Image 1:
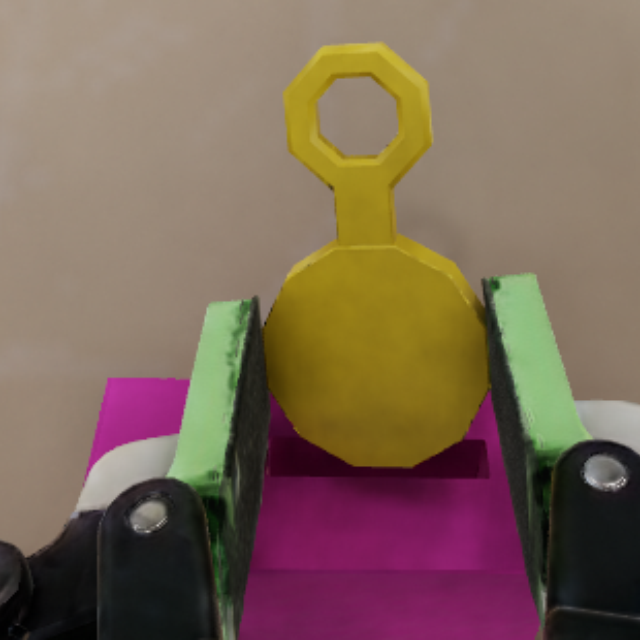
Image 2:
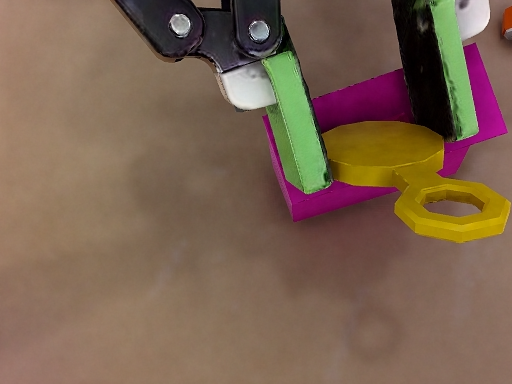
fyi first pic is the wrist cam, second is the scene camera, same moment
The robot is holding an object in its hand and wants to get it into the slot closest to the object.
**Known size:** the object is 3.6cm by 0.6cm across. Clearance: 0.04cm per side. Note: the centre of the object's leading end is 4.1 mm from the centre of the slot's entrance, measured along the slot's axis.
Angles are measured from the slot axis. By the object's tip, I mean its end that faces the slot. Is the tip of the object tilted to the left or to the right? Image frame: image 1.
The tip is tilted to the right.
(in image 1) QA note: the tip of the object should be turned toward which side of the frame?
Left
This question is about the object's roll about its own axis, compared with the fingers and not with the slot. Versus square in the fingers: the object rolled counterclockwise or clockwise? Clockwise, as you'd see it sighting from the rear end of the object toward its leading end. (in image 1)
Clockwise
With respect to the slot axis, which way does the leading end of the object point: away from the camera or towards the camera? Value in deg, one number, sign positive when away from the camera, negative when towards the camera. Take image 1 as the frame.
-29
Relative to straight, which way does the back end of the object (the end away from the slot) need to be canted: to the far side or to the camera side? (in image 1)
Camera side
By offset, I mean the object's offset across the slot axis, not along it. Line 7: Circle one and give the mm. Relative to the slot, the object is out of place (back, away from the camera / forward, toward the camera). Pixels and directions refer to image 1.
Forward, toward the camera, 2 mm
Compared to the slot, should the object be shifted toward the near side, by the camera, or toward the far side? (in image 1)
Toward the far side, 2 mm.
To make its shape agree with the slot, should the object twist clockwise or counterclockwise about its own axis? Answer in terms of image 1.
Counterclockwise
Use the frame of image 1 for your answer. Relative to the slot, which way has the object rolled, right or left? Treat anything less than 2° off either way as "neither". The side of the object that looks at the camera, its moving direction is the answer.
Left
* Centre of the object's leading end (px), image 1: [385, 457]
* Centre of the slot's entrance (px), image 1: [378, 457]
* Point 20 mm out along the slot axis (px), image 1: [388, 386]
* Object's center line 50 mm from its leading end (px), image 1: [360, 154]
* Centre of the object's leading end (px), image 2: [353, 131]
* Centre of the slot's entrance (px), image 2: [356, 139]
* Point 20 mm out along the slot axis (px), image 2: [365, 130]
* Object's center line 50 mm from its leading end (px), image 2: [436, 196]
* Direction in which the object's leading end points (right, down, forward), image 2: [-0.23, -0.41, 0.88]
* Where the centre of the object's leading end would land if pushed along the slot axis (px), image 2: [351, 133]
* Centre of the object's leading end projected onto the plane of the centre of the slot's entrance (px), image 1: [383, 470]
